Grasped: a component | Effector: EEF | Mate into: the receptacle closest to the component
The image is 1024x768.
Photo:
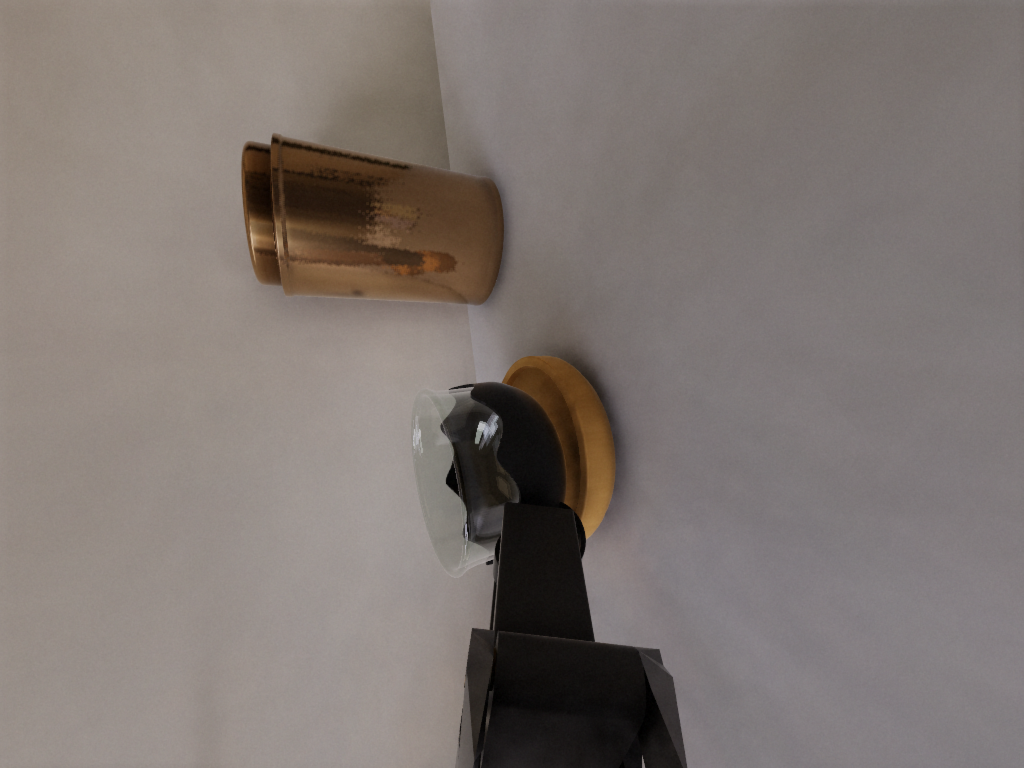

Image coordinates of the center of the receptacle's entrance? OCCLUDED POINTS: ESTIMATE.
[530, 450]
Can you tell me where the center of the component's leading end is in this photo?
[534, 457]
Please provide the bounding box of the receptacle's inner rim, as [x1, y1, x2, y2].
[496, 366, 579, 540]
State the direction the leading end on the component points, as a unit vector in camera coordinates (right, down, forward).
[0.89, -0.12, 0.44]
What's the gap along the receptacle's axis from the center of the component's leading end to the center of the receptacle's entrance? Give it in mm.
3.3 mm
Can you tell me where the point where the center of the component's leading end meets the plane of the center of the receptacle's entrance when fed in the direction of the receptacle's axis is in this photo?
[540, 456]
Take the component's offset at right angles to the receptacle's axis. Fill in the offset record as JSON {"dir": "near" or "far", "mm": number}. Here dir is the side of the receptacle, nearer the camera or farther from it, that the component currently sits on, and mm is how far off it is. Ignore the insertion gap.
{"dir": "near", "mm": 9.3}
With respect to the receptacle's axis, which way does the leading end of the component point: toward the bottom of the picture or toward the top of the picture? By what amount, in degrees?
Up, 4°
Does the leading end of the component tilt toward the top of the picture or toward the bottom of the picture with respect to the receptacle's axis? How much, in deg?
Up, 4°
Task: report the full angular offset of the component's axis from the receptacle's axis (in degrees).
4°
